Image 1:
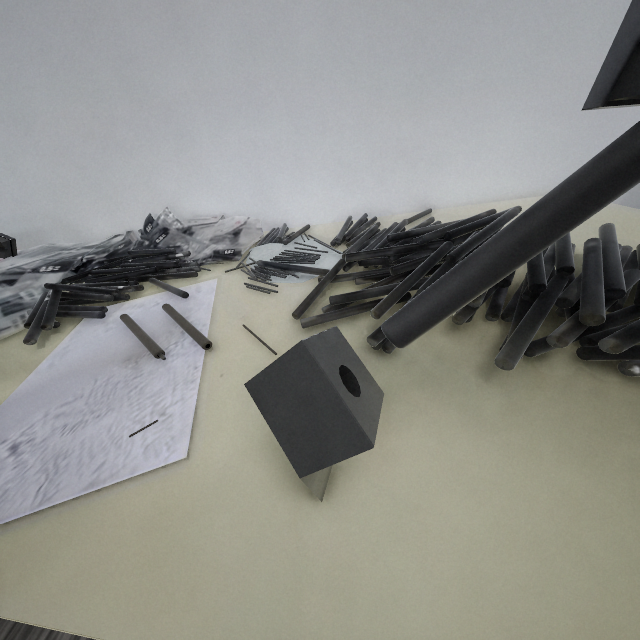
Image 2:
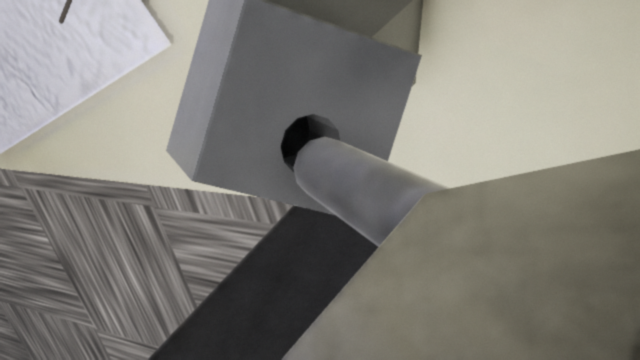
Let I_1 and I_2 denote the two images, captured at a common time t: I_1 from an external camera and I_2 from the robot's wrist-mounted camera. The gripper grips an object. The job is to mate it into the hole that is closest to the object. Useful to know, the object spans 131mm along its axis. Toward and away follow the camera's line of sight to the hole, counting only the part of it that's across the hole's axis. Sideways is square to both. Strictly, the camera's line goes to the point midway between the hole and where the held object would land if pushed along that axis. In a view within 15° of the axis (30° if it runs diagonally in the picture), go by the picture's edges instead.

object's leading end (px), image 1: (389, 338)
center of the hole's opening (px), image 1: (350, 380)
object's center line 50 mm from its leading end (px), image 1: (542, 223)
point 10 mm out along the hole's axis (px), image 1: (371, 367)
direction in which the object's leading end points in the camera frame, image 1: [-0.70, 0.64, 0.33]
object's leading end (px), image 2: (321, 166)
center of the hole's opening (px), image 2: (311, 146)
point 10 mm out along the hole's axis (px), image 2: (328, 155)
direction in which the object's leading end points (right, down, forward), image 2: [-0.28, -0.18, 0.94]
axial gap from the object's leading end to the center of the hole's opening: 21.8 mm
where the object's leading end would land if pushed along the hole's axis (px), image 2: (284, 144)
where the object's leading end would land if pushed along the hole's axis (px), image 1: (340, 368)
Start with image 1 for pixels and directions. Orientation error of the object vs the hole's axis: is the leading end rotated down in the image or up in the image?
down
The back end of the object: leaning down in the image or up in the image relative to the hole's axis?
up
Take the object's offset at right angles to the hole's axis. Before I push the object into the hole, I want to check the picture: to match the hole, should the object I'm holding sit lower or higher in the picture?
lower
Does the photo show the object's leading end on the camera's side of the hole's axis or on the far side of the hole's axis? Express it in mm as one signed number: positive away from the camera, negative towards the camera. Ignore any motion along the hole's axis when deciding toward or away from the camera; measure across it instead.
-2.1
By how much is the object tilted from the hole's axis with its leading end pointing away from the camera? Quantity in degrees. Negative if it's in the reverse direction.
-1
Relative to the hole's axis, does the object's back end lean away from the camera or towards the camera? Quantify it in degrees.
away, 1 degree
